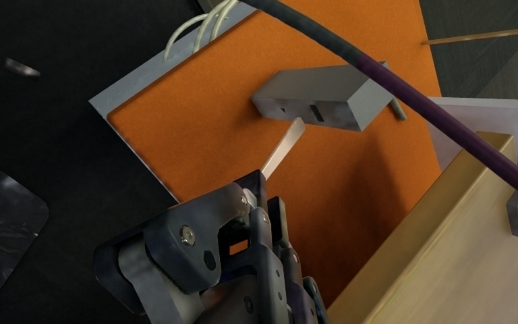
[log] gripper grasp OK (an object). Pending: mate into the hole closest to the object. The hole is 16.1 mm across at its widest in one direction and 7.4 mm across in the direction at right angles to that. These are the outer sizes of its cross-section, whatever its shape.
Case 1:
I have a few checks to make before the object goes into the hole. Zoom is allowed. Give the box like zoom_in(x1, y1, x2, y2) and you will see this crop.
zoom_in(250, 60, 350, 160)
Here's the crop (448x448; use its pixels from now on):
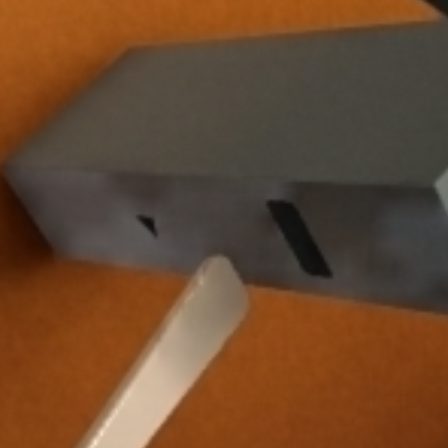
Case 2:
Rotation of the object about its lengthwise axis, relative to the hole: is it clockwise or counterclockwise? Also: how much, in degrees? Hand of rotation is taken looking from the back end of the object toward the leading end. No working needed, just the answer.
1° counterclockwise
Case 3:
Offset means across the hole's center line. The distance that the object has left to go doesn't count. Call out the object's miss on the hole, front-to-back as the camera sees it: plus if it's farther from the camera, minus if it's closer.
+3.0 mm
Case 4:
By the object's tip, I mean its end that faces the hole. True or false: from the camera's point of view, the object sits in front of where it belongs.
False
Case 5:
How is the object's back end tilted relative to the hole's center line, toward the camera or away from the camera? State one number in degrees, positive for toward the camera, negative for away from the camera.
18
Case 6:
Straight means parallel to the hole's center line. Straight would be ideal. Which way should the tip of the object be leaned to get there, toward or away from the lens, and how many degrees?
Toward the lens, 18°
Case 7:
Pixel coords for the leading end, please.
(233, 277)
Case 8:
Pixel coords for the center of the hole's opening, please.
(299, 239)
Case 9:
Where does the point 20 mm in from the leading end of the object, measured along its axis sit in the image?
(177, 353)
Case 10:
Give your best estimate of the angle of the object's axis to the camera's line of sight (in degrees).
47
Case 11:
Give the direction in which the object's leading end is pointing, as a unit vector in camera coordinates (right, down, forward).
[0.51, -0.67, 0.53]
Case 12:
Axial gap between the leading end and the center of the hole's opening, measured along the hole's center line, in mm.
11.8 mm
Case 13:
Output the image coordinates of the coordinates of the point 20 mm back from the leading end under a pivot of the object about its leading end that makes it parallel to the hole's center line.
(151, 357)
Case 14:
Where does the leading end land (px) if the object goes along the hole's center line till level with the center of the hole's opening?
(279, 231)
